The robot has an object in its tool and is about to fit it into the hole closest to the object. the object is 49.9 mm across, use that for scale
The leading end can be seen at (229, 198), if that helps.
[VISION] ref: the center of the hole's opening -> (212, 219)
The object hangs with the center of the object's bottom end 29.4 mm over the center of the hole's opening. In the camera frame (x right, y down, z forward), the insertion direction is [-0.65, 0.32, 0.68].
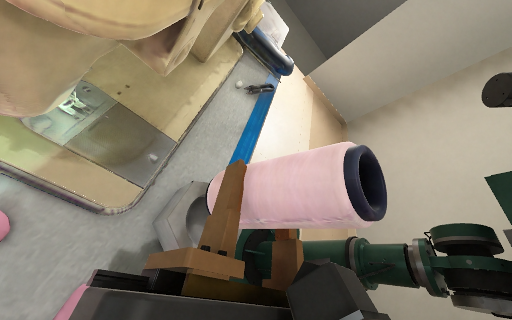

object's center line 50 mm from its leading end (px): (268, 193)
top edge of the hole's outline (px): (206, 193)
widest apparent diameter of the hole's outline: 56 px
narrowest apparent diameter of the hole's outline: 48 px
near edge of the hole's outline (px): (186, 227)
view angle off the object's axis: 32°
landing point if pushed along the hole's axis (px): (213, 203)
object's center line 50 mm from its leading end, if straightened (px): (270, 185)
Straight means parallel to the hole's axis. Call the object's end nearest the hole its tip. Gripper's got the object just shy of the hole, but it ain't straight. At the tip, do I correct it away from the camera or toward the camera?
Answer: Toward
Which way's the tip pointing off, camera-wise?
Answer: Away from the camera.
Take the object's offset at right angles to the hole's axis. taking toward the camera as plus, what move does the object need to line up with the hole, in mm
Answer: +4.7 mm
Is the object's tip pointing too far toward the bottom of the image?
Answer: No
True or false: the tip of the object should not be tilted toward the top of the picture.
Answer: True
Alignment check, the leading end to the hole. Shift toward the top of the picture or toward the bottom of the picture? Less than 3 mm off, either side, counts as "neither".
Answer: down
